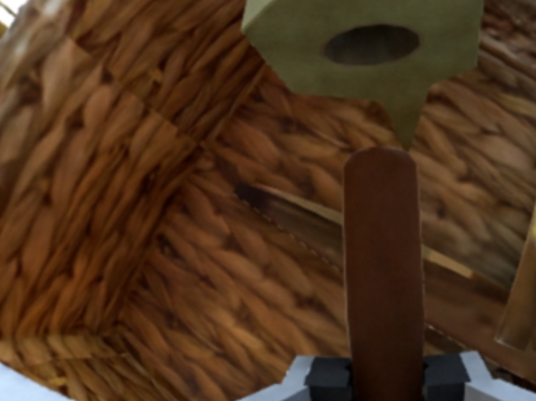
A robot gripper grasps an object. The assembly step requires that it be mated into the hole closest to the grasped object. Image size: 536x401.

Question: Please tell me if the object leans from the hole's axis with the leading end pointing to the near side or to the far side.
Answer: Near side

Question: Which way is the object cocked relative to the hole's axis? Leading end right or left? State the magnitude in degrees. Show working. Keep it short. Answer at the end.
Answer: Leading end at (378, 149)
50 mm back along its center line: (386, 360)
If it were straight, that would be at (393, 382)
The difference has a component of 6.6 px left
At about 4.48 px/mm, that's 6.6 / 4.48 = 1.5 mm
Its rear end leans asin(1.5 / 50) = 2° that way, so its leading end points right
=> 2 deg right

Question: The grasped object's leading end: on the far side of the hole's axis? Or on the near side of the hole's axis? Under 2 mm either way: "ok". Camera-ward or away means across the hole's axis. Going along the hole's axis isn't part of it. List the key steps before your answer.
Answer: Leading end at (378, 149), hole at (370, 46)
Gap along the axis ≈ 24.7 mm
Pushed straight in, it lands at (372, 57)
Its miss has a component of 10.4 px to the far side
Scale that way ≈ 2.41 px/mm
Offset = 10.4 / 2.41 = 4.3 mm
=> Far side

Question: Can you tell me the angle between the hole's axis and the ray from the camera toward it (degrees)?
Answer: 52
